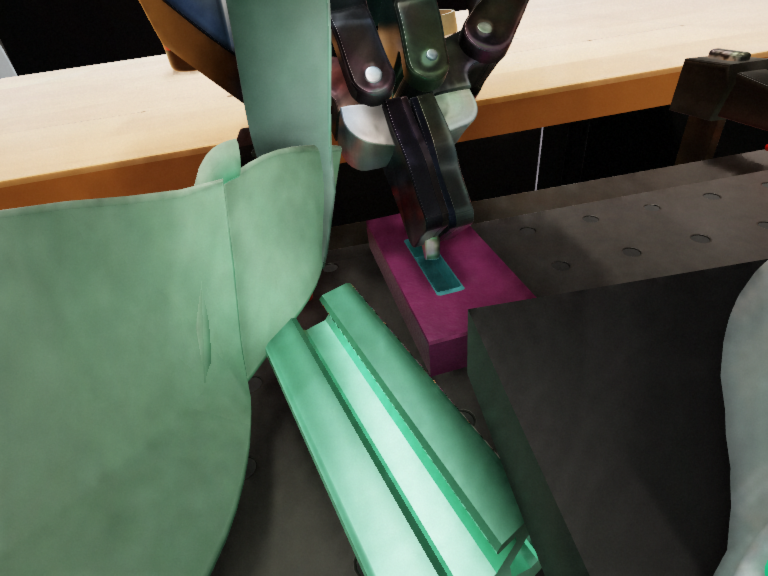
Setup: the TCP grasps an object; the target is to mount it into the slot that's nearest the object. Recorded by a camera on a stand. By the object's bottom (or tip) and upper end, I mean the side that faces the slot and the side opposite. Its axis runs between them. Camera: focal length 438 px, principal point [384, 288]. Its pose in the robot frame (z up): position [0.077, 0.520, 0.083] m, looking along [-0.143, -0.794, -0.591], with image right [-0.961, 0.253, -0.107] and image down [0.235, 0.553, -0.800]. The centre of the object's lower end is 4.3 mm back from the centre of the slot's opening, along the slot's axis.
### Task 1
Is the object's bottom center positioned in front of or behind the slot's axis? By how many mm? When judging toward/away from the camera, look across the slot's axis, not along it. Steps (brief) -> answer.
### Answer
Bottom at [427, 240], slot at [431, 262]
Gap along the axis ≈ 4.3 mm
Pushed straight in, it lands at [427, 251]
Its miss has a component of 11.2 px away from the viewer
Scale that way ≈ 1.7 px/mm
Offset = 11.2 / 1.7 = 6.6 mm
So: 6.6 mm behind

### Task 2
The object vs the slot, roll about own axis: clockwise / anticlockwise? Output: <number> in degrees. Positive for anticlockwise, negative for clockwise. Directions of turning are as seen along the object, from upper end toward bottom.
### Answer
-12

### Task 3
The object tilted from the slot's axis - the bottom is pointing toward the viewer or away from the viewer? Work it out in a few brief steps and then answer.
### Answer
If it were straight, the object would be seen about 59° from end-on
It's seen about 57° from end-on
Its upper end leans 59 - 57 = 2° toward the viewer, so its bottom points away from the viewer
So: away

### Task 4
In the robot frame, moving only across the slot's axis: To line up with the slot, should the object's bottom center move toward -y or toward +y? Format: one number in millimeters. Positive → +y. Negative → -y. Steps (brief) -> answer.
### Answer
Move to the right ≈ 1.0 mm, along [-0.95, 0.31, 0.00]
Move away from the viewer ≈ -6.6 mm, along [-0.31, -0.95, 0.00]
y: 1.0 × 0.31 + -6.6 × -0.95 = 6.6 mm
So: 6.6

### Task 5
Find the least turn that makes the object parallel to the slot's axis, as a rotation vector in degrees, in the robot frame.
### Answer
[3, 1, 0]

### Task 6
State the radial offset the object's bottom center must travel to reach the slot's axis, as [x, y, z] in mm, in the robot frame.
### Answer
[1.1, 6.6, 0.0]

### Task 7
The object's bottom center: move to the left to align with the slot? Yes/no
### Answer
no

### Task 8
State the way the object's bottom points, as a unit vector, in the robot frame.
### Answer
[0.02, -0.06, -1.00]

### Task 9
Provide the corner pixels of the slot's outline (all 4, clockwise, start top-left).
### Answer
[405, 242], [426, 237], [461, 286], [437, 292]

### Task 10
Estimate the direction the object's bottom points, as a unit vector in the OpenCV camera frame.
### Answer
[0.07, 0.77, 0.63]
